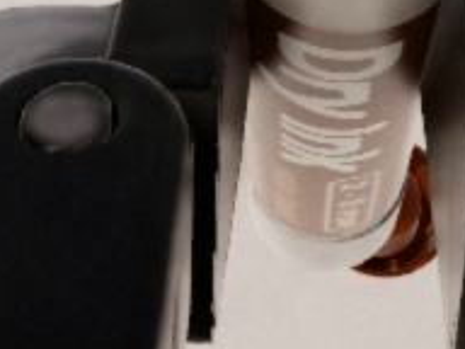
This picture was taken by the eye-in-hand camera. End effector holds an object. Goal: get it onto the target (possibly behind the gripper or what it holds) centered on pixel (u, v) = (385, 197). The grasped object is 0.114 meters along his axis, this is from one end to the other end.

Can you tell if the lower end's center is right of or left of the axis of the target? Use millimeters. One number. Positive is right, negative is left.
-7.9
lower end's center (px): (323, 195)
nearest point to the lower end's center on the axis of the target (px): (389, 186)
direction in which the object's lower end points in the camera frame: [0.07, 0.46, 0.88]
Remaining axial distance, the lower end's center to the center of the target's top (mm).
Can't tell exactly when looking along the axis: probably 0 to 13 mm. A side view would settle it.
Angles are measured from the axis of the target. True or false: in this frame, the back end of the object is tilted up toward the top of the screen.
True
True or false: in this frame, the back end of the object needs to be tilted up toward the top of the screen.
False
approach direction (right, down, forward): [0.08, 0.39, 0.92]
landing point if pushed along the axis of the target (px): (321, 205)
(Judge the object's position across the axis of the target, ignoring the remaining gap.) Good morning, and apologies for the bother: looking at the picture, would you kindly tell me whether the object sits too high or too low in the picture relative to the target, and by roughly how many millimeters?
Too low, by 0.9 mm
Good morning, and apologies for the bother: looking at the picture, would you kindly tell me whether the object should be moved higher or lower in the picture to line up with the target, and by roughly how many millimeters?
Higher, by 0.9 mm
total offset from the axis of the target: 7.9 mm
